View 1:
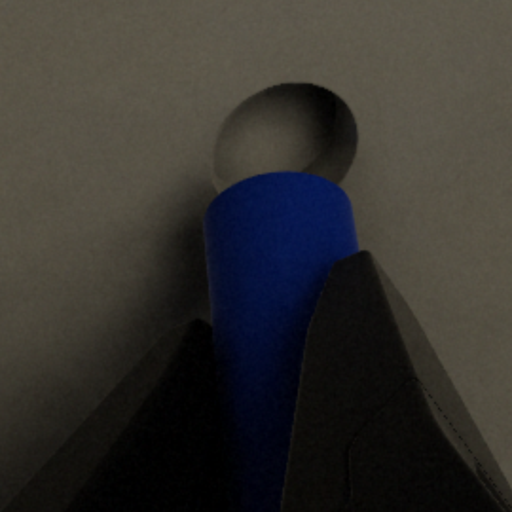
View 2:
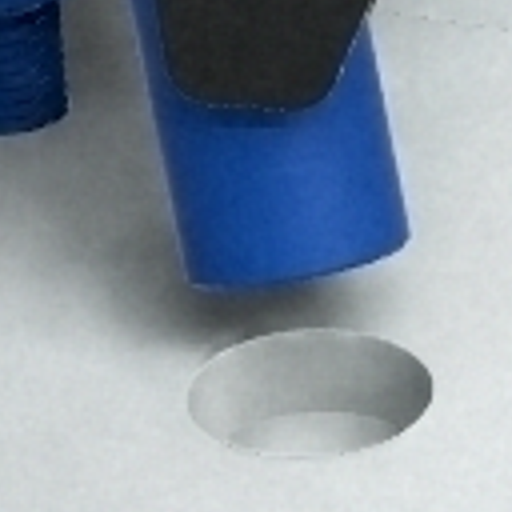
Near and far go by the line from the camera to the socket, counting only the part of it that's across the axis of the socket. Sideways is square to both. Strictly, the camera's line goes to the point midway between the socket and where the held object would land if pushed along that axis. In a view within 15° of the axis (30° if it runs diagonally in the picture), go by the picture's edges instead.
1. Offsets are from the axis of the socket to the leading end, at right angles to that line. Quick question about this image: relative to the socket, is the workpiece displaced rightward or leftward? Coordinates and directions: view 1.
It's displaced leftward.

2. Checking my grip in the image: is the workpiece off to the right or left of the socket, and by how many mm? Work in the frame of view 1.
Left, 4.3 mm

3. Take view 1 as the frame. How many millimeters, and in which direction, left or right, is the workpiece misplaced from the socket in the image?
4.3 mm, left

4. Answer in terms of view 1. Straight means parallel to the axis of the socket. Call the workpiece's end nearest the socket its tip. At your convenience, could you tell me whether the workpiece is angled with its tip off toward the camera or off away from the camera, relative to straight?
Toward

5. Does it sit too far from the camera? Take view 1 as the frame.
Yes.

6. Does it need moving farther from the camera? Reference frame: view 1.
No.

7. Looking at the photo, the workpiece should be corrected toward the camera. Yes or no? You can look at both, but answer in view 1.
Yes

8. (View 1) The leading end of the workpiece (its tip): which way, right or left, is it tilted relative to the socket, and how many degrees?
Right, 18°

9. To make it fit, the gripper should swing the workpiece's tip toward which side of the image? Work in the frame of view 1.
Left

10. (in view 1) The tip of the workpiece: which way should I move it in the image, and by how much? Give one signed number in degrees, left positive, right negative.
18°
